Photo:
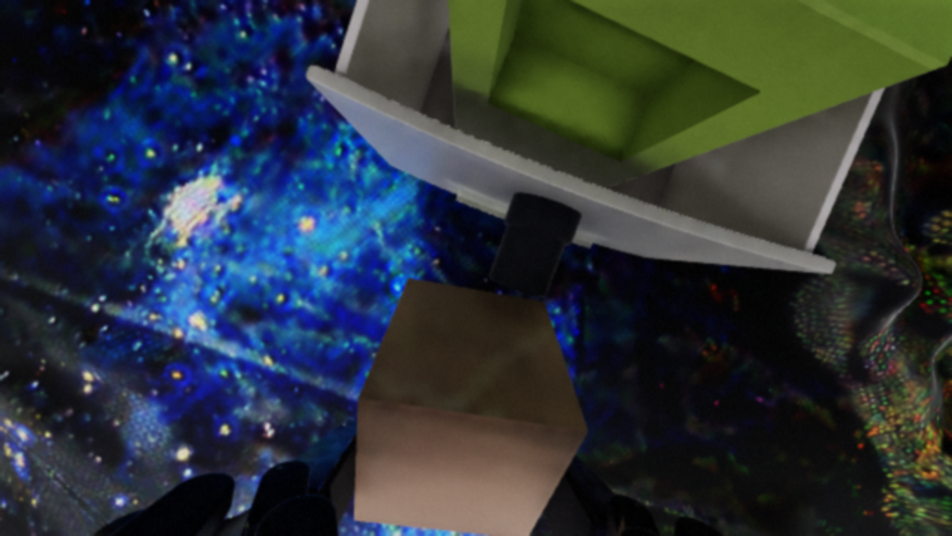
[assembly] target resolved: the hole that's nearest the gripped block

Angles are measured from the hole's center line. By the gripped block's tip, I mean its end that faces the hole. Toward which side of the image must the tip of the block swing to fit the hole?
Right
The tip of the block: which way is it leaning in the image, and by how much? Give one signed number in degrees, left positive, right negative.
6°
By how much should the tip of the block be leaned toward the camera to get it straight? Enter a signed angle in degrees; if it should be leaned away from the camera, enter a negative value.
-24°
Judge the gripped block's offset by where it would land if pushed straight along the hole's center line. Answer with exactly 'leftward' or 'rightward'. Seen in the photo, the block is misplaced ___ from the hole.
leftward
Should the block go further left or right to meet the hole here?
right
